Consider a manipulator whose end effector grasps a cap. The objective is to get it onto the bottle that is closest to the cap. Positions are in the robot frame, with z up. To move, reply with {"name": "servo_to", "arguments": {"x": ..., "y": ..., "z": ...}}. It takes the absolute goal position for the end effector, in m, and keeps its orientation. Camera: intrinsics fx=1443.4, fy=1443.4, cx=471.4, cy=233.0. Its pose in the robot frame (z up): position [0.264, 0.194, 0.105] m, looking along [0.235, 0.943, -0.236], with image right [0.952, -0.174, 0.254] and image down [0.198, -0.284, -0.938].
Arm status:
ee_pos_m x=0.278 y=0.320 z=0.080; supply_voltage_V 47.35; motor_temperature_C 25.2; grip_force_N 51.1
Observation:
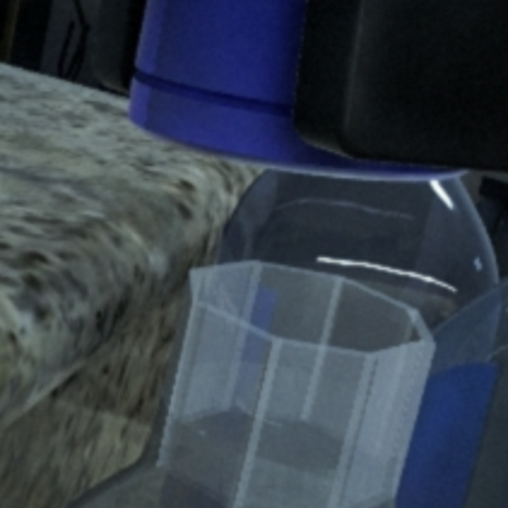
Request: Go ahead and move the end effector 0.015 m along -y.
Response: {"name": "servo_to", "arguments": {"x": 0.278, "y": 0.305, "z": 0.080}}
